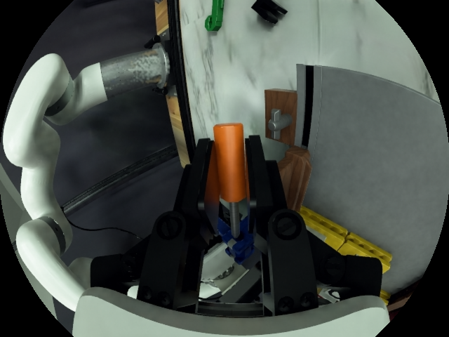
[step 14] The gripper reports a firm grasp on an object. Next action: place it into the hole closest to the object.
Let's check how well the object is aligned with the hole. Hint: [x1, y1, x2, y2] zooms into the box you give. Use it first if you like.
[200, 180, 300, 280]
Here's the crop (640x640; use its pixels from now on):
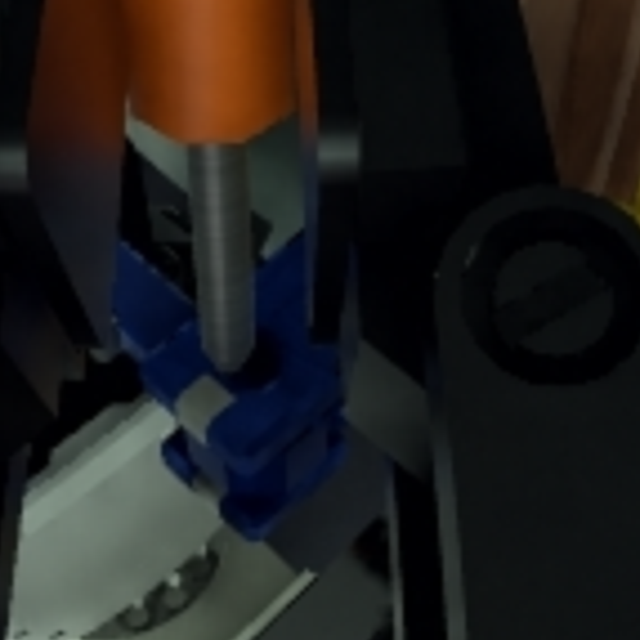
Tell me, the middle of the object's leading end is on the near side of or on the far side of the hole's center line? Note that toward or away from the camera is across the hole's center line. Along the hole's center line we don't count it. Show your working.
Leading end at x=229, y=365, hole at x=251, y=359
Gap along the axis ≈ 2.1 mm
Pushed straight in, it lands at x=230, y=374
Its miss has a component of 13.0 px to the near side
Scale that way ≈ 7.21 px/mm
Offset = 13.0 / 7.21 = 1.8 mm
Answer: Near side
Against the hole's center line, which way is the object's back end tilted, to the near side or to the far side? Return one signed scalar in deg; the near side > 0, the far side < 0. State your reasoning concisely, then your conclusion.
If it were straight, the object would be seen about 30° from end-on
It's seen about 44° from end-on
Its back end leans 44 - 30 = 14° to the far side, so its leading end points to the near side
Answer: -14
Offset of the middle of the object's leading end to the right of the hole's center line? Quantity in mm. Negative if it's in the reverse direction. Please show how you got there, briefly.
Leading end at x=229, y=365, hole at x=251, y=359
Gap along the axis ≈ 2.1 mm
Pushed straight in, it lands at x=230, y=374
Its miss has a component of 22.4 px left
Scale that way ≈ 8.63 px/mm
Offset = 22.4 / 8.63 = 2.6 mm
Answer: -2.6
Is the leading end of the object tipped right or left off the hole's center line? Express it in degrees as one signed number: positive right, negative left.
-1
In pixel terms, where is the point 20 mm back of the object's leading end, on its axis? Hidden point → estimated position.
x=221, y=232
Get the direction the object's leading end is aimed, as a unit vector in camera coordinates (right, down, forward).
[0.08, 0.93, 0.35]
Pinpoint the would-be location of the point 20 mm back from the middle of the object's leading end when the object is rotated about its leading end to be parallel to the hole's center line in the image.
x=219, y=265
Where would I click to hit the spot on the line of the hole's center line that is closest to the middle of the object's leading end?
x=251, y=350
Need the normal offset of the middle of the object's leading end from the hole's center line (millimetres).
3.2 mm
